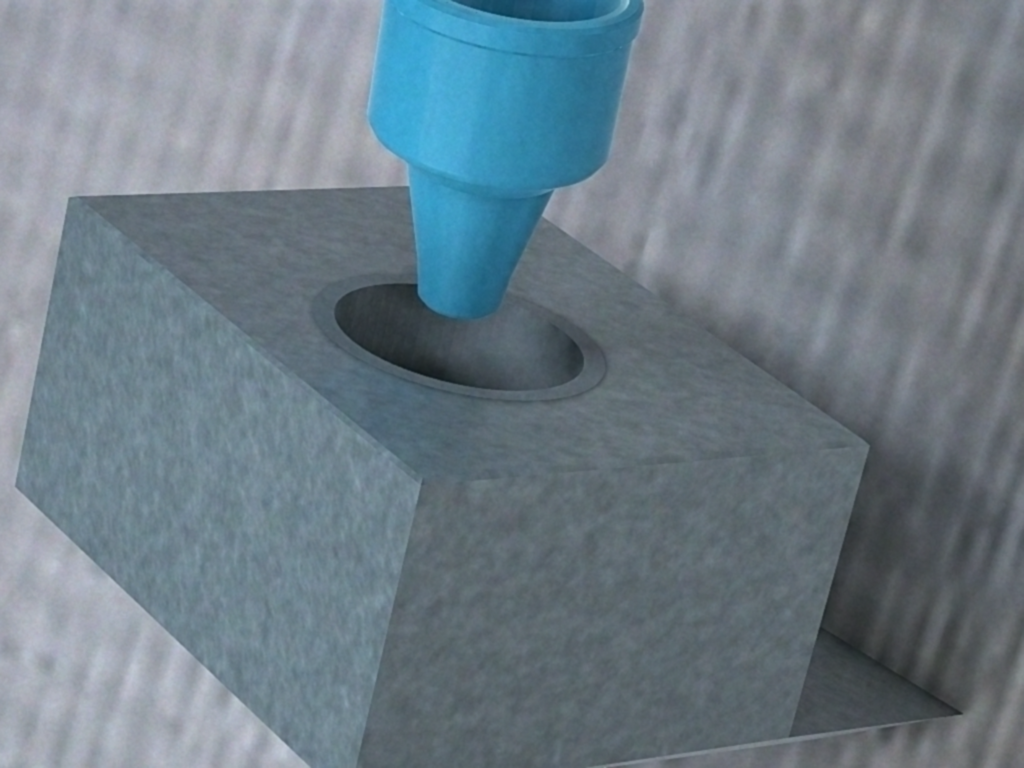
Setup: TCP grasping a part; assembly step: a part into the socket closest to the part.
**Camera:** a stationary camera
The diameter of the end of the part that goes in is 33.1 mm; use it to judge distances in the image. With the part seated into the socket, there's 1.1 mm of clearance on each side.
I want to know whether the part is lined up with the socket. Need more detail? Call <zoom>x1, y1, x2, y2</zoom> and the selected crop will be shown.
<zoom>180, 0, 710, 530</zoom>
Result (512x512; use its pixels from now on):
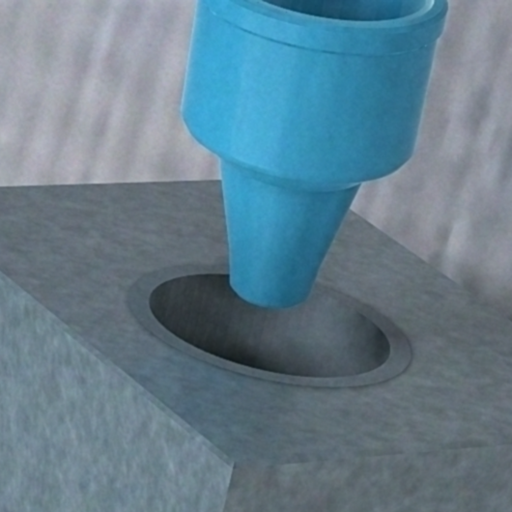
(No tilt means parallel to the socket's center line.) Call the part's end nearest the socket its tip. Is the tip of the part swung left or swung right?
It's swung right.
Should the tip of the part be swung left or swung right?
It should be swung left.
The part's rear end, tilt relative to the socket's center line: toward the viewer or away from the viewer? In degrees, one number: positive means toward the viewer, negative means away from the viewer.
3.7
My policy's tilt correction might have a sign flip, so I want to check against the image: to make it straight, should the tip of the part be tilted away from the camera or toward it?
The tip should be tilted toward the camera.
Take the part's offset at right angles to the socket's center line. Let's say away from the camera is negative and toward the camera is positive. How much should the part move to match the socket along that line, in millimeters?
-1.6 mm
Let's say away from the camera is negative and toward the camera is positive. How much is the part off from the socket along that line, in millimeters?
+1.6 mm
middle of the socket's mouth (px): (270, 324)
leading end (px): (268, 293)
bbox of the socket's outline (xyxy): [149, 274, 389, 377]
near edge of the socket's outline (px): (259, 369)
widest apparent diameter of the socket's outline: 247 px
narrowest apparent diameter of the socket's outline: 90 px
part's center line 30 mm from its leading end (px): (303, 99)
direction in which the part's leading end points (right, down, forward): [-0.16, 0.89, 0.43]
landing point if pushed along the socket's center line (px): (261, 326)
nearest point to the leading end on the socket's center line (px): (277, 291)
